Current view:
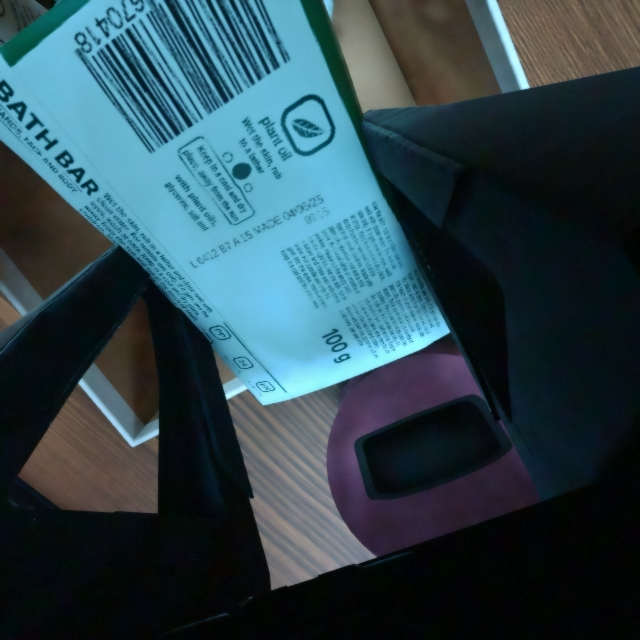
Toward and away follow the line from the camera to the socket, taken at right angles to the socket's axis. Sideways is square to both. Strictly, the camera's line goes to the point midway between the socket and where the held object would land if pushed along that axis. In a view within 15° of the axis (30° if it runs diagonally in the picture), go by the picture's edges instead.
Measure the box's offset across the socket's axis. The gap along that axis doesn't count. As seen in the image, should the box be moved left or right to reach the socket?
Right

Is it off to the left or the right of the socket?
left

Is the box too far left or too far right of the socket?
left

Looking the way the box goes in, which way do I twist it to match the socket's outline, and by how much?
Counterclockwise, 4°

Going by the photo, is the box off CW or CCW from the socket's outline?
It's off 4° CW.

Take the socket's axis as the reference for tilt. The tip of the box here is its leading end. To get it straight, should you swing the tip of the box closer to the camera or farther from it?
farther

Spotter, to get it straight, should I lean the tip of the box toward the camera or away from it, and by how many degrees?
Away from the camera, 12°

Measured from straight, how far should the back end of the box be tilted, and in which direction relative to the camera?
12°, toward the camera
